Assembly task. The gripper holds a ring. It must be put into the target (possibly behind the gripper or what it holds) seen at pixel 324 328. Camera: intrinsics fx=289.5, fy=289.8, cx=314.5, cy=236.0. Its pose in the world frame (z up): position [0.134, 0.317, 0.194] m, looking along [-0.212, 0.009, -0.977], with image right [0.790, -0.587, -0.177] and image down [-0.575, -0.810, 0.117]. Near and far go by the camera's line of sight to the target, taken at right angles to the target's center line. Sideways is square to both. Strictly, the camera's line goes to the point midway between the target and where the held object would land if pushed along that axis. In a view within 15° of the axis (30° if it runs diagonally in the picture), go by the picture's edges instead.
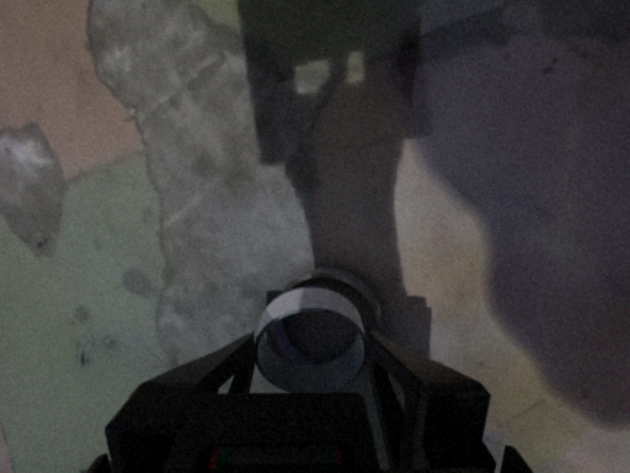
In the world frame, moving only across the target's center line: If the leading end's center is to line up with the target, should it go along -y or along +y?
-y

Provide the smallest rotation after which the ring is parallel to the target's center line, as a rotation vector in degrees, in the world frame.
[-20, 0, 0]

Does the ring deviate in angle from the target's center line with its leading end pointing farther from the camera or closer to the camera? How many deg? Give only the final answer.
Closer, 11 deg

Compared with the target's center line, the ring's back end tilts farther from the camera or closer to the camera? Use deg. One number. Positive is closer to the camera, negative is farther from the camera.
-11

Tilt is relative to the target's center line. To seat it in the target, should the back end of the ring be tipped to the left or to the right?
left

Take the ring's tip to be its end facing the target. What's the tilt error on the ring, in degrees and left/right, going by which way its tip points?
16° left

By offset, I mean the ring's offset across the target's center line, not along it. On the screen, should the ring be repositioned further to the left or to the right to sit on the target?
It should be repositioned further to the right.

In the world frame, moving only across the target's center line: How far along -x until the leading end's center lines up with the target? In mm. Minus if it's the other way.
-1.1

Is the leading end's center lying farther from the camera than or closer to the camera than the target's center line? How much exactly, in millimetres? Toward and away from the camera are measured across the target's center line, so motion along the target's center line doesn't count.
Closer, 3.7 mm

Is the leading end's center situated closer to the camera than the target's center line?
Yes
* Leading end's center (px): (310, 329)
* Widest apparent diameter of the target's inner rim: 105 px
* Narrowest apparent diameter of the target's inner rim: 97 px
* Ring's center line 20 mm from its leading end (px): (311, 355)
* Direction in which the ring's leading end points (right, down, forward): [-0.03, -0.39, 0.92]
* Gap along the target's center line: 16.6 mm
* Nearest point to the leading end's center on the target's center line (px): (320, 340)
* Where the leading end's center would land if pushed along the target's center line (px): (315, 318)
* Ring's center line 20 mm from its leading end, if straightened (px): (303, 345)
